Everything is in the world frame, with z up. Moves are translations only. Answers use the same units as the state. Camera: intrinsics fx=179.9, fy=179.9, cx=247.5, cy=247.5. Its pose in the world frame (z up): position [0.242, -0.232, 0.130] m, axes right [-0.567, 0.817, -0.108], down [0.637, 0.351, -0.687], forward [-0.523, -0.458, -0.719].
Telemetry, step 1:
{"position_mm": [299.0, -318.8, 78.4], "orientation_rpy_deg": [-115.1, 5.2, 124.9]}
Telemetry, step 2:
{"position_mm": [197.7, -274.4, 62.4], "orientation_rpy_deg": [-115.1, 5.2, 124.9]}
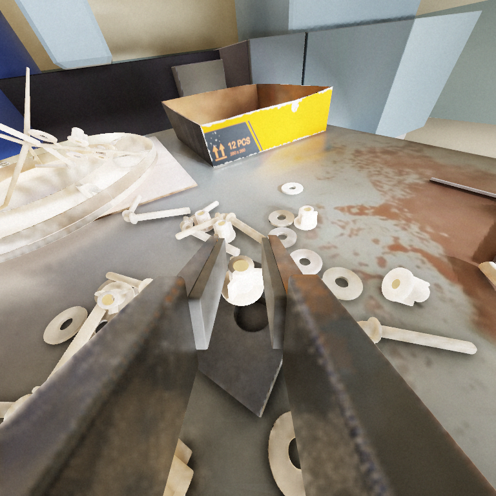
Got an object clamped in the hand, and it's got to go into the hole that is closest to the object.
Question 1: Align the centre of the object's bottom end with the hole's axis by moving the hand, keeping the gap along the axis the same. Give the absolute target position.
[198.6, -269.7, 62.4]
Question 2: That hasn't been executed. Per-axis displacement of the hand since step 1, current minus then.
[-101.3, 44.4, -16.0]
